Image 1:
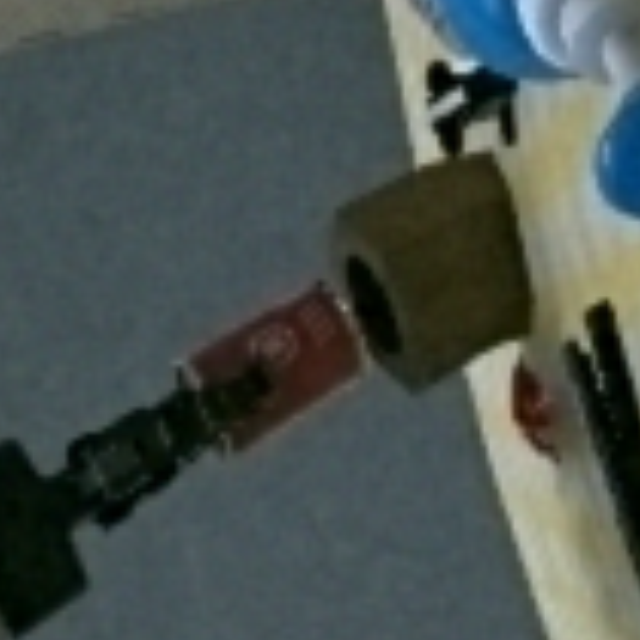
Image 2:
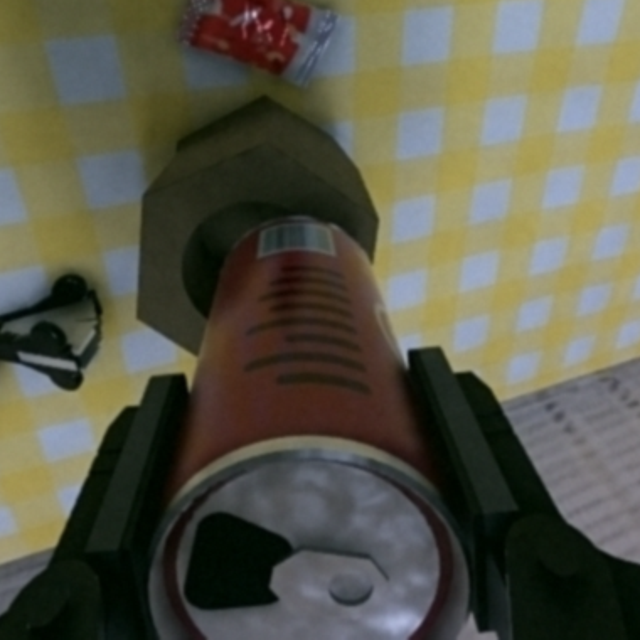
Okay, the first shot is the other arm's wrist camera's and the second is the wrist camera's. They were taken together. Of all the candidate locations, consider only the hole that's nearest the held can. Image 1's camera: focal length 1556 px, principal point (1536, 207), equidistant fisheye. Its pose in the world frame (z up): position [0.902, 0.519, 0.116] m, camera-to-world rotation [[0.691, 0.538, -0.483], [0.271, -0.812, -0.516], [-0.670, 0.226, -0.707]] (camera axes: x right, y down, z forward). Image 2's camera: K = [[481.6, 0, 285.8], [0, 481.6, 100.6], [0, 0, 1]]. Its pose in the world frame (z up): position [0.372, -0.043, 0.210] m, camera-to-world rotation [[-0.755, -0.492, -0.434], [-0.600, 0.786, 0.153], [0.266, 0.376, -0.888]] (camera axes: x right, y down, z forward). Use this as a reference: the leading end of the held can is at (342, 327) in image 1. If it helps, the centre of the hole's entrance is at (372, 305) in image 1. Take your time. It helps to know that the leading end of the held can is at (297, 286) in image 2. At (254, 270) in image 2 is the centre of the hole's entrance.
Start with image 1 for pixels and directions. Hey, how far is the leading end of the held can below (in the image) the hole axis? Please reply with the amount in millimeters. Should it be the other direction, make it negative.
+2.0
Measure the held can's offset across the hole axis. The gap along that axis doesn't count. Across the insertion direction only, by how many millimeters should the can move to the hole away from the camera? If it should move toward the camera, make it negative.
-15.1 mm
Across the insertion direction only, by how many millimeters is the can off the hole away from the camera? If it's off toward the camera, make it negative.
+15.1 mm
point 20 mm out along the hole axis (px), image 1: (339, 324)
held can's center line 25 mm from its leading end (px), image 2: (298, 336)
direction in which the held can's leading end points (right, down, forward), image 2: [0.00, -0.17, 0.99]
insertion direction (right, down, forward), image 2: [0.01, -0.18, 0.98]
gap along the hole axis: 14.3 mm
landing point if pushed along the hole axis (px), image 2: (296, 263)
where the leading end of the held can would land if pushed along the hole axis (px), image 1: (365, 314)
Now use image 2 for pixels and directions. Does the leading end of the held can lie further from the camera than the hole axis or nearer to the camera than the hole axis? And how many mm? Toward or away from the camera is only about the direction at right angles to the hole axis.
3.8 mm nearer
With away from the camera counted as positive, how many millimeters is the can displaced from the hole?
-3.8 mm
